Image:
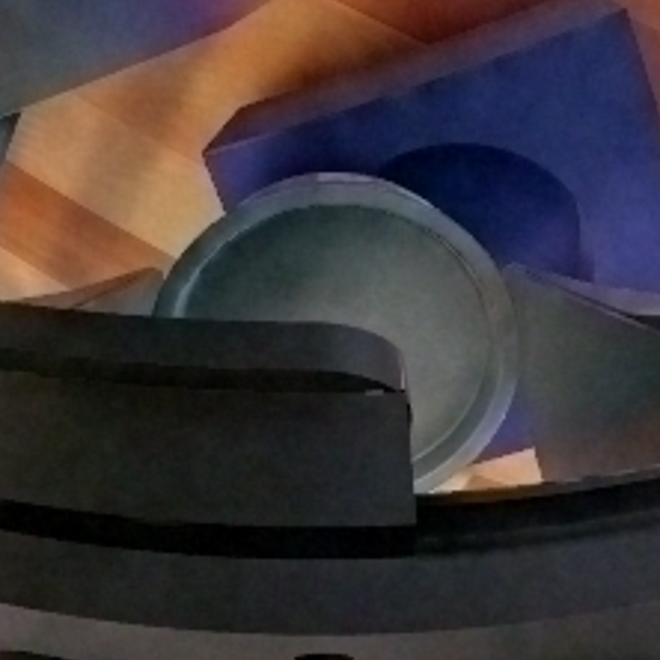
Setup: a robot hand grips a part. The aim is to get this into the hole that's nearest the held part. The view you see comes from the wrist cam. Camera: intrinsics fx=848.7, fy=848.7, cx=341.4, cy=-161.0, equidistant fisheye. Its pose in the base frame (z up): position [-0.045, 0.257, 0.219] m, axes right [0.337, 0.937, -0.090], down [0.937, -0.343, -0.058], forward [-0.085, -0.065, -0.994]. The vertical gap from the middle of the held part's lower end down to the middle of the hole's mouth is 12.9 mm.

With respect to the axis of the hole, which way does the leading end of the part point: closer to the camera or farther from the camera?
Farther
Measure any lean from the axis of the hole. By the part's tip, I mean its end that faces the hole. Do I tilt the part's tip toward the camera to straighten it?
Yes.
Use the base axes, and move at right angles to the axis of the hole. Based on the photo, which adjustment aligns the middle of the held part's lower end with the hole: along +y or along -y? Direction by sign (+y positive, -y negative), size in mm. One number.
25.2
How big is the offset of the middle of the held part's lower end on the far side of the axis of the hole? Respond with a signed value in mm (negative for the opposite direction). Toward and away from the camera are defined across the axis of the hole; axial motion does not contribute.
4.5
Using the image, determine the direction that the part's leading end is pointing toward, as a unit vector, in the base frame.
[0.17, -0.17, -0.97]
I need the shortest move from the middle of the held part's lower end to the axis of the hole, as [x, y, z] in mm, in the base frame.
[5.4, 25.2, 0.0]
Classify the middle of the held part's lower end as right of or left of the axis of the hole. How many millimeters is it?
Left, 25.4 mm
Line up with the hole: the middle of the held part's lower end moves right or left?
Right
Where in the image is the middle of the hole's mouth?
[454, 274]
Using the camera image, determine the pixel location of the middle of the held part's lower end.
[334, 311]
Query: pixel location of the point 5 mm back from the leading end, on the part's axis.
[334, 318]
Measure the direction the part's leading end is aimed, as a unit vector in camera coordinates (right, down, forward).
[-0.01, 0.27, 0.96]
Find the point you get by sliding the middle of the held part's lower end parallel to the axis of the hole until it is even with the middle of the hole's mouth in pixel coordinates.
[339, 285]
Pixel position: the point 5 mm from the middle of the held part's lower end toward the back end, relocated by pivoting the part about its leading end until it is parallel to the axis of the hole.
[331, 322]
